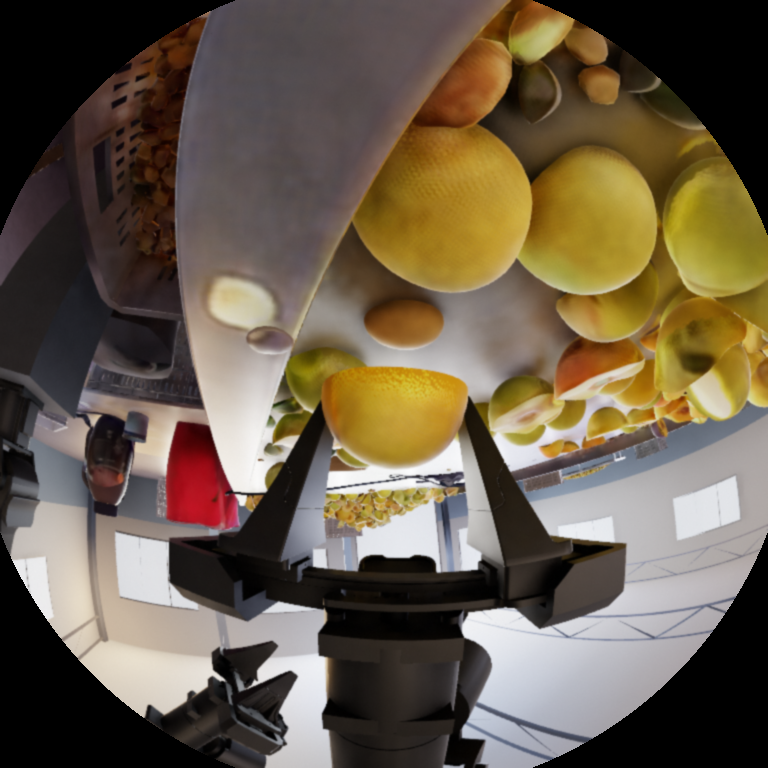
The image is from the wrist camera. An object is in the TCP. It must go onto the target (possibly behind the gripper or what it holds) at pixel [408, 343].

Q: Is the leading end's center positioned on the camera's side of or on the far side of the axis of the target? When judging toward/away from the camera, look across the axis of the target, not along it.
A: far side
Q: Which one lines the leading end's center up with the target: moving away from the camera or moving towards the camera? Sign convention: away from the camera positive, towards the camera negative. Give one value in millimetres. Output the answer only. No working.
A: -9
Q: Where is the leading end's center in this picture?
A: (395, 395)
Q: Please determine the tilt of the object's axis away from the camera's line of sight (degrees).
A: 68
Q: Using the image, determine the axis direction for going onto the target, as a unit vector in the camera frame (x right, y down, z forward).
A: [-0.08, -0.90, 0.43]
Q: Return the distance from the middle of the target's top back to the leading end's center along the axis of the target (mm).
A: 21
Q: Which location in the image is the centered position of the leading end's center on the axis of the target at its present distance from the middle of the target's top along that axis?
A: (413, 384)
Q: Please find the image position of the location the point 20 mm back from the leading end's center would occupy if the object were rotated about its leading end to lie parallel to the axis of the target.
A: (400, 438)
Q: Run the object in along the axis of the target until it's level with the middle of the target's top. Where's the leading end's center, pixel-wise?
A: (391, 355)
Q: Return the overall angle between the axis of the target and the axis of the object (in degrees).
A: 7
